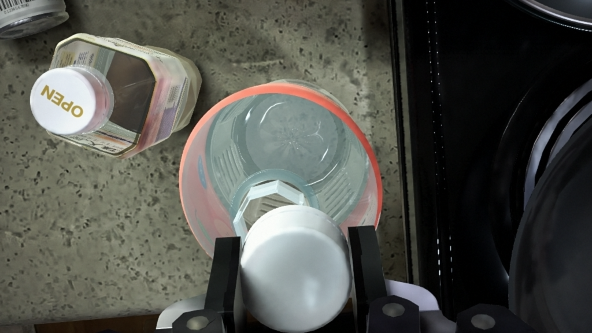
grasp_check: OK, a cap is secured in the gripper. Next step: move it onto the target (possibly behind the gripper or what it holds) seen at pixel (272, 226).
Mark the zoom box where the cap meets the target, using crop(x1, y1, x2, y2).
crop(200, 113, 420, 333)
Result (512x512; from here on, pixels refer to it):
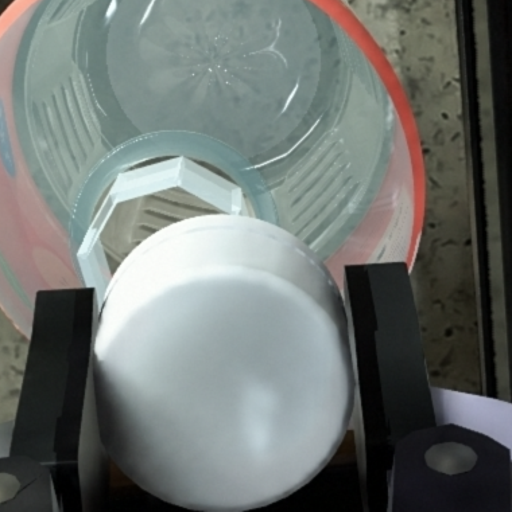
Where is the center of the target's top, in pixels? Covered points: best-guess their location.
(168, 265)
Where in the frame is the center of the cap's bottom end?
(223, 332)
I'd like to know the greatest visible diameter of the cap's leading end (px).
248
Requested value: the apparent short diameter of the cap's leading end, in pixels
233
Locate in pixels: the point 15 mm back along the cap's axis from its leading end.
(220, 376)
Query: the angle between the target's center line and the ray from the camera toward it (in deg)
13
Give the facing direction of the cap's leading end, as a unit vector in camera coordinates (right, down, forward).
[0.03, -0.21, 0.98]
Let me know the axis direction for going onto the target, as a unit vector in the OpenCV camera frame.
[0.01, -0.14, 0.99]
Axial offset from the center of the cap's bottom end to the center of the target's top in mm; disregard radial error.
Can't tell exactly from nearly end-on: probably 9 to 33 mm. A look from the side would settle it.
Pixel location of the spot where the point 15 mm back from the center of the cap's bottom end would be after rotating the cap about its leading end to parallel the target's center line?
(222, 366)
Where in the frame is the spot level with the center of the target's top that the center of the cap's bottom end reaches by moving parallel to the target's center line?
(224, 284)
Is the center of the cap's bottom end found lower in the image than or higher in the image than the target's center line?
lower
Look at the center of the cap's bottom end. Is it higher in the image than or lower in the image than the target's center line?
lower
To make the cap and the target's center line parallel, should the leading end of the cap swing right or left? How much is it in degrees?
1° left
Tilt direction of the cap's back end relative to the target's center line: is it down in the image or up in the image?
down
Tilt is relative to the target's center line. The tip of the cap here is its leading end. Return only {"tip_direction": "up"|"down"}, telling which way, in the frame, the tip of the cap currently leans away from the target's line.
{"tip_direction": "up"}
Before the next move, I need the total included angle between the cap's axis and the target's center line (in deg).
5
